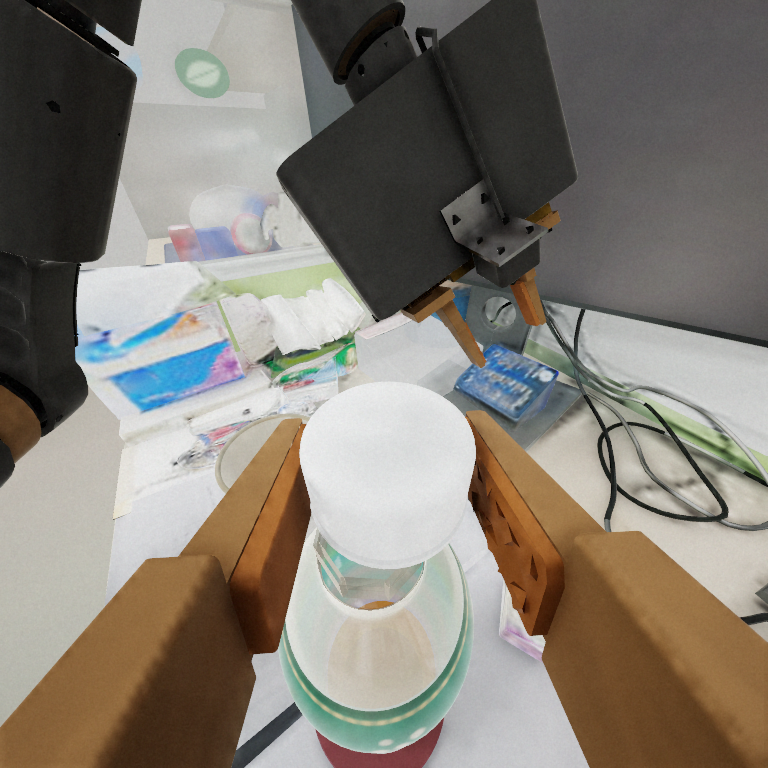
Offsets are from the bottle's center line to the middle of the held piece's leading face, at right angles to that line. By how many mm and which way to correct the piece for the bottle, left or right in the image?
4 mm left

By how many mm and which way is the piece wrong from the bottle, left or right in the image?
4 mm right

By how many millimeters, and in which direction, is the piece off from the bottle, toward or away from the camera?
1 mm away from the camera

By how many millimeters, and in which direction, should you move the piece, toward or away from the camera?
1 mm toward the camera
